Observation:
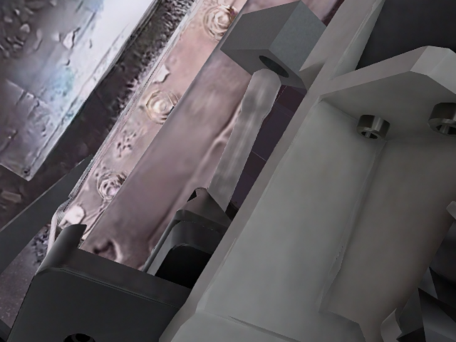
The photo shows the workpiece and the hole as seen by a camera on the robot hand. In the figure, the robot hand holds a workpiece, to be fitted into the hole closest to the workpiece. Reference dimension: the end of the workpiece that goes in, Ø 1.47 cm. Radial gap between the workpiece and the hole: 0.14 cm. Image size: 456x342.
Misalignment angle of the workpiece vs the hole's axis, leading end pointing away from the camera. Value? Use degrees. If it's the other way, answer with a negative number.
14

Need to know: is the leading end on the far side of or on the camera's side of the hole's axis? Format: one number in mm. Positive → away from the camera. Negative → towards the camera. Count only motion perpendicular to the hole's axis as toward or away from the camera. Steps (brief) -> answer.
Leading end at [269, 74], hole at [273, 66]
Gap along the axis ≈ 3.4 mm
Pushed straight in, it lands at [273, 68]
Its miss has a component of 2.0 px away from the camera
Scale that way ≈ 0.49 px/mm
Offset = 2.0 / 0.49 = 4.1 mm
=> 4.1
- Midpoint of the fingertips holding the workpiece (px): [210, 204]
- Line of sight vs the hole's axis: 77°
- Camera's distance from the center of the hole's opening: 17.9 cm
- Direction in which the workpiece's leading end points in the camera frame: [0.38, -0.91, 0.15]
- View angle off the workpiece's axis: 65°
